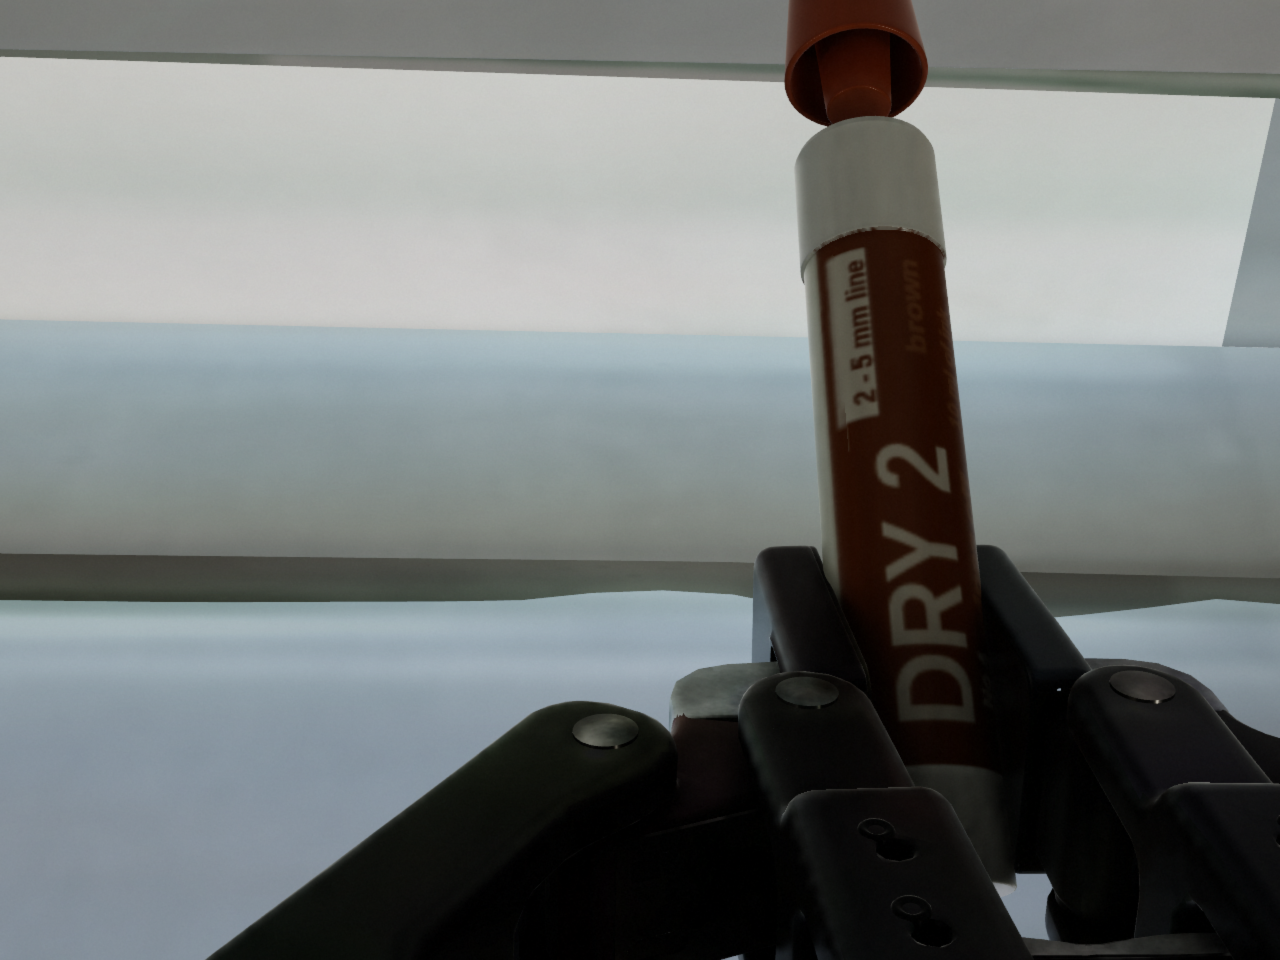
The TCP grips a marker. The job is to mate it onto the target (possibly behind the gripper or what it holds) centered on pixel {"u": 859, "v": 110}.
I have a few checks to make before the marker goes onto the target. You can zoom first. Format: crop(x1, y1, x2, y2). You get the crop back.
crop(710, 30, 1110, 430)
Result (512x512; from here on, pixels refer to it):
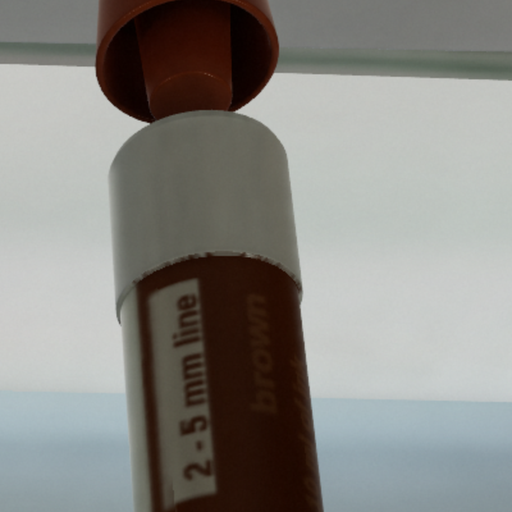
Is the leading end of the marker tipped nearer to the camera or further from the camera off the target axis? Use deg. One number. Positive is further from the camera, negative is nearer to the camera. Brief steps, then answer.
If it were straight, the marker would be seen about 49° from end-on
It's seen about 53° from end-on
Its tail end leans 53 - 49 = 4° further from the camera, so its leading end points nearer to the camera
Answer: -4
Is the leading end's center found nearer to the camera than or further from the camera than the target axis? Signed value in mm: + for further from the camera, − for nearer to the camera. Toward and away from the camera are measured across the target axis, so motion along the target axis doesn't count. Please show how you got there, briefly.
Leading end at [196, 164], target at [190, 102]
Gap along the axis ≈ 8.2 mm
Pushed straight on, it lands at [189, 102]
Its miss has a component of 0.7 px nearer to the camera
Scale that way ≈ 6.9 px/mm
Offset = 0.7 / 6.9 = 0.1 mm
Answer: -0.1
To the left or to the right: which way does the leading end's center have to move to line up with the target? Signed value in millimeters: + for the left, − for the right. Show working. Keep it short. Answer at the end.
Leading end at [196, 164], target at [190, 102]
Gap along the axis ≈ 8.2 mm
Pushed straight on, it lands at [189, 102]
Its miss has a component of 1.2 px to the left
Scale that way ≈ 10.01 px/mm
Offset = 1.2 / 10.01 = 0.1 mm
Answer: -0.1
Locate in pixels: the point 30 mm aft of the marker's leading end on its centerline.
[221, 427]
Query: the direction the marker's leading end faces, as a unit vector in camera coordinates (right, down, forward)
[-0.01, -0.91, 0.42]
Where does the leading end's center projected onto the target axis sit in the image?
[197, 164]
